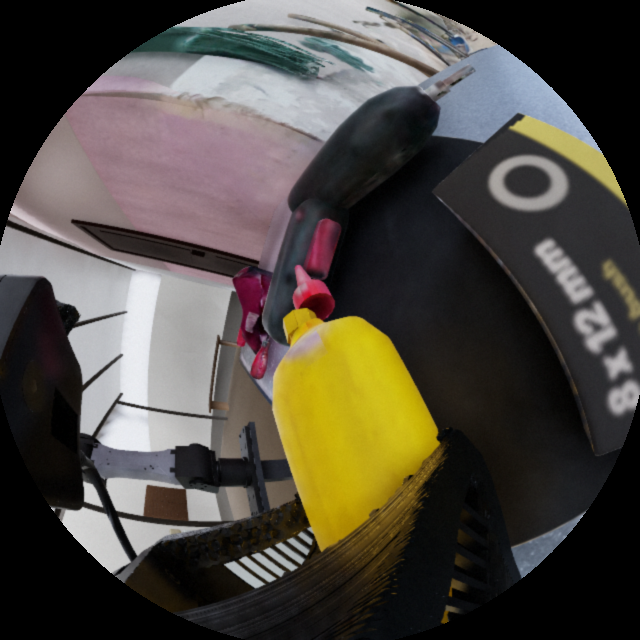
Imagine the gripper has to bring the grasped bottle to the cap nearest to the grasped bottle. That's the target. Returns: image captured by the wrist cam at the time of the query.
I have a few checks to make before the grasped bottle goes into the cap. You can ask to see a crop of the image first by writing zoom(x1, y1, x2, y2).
zoom(230, 250, 390, 410)
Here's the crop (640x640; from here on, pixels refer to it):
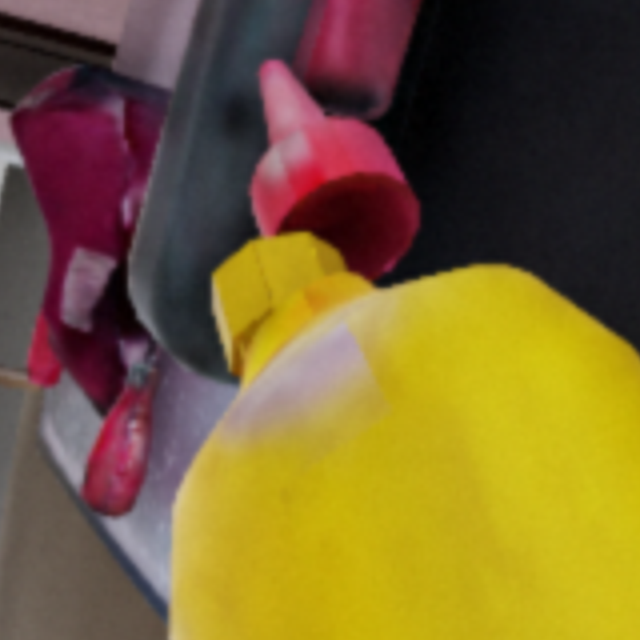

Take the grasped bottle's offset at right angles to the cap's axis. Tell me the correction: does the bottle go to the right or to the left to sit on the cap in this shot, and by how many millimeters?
To the right, 9.4 millimeters

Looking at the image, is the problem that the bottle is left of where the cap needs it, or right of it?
It's left of it.

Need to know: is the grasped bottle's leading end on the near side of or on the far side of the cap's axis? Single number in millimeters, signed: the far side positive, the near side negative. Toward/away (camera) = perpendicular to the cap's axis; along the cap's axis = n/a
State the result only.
-5.8

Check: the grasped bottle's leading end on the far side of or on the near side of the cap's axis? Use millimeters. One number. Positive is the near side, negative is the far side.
5.8

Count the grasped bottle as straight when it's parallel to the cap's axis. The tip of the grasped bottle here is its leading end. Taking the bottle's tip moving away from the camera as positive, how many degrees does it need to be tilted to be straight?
4°

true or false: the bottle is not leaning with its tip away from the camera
true

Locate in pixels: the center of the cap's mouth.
[346, 236]

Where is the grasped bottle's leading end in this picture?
[275, 279]

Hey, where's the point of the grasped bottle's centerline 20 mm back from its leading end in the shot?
[329, 432]

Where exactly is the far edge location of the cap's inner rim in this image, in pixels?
[360, 278]

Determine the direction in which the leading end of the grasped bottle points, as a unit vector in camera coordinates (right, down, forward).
[-0.32, -0.75, 0.58]

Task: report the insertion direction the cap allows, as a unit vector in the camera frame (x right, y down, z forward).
[-0.31, -0.70, 0.64]

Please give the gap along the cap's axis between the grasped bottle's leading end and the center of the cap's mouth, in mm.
7.4

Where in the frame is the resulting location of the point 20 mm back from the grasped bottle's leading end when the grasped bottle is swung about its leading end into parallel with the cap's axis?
[327, 424]

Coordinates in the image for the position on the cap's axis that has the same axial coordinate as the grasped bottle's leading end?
[365, 279]

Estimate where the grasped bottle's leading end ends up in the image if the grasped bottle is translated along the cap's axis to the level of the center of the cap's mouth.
[259, 234]
